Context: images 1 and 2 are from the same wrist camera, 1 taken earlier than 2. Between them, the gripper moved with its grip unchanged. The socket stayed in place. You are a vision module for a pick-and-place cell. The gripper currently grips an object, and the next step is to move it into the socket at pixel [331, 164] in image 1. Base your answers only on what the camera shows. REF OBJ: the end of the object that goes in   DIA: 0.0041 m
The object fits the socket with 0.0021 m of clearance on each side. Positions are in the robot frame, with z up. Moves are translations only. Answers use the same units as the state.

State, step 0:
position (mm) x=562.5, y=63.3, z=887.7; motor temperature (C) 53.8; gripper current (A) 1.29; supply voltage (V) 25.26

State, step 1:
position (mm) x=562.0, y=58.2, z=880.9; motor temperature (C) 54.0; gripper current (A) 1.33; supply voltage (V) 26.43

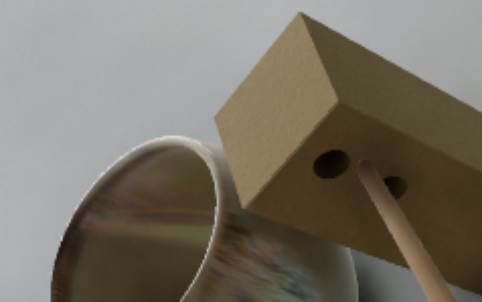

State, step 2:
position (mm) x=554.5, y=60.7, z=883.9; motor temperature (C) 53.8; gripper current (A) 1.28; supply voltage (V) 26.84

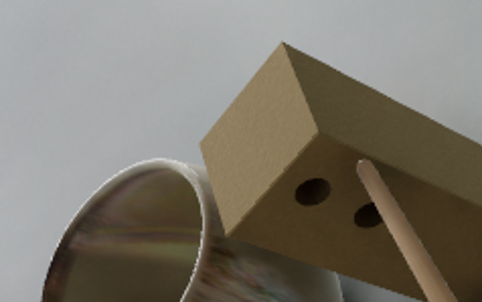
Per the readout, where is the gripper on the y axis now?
60.7 mm

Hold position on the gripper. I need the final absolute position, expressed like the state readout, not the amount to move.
x=554.5, y=60.7, z=883.9
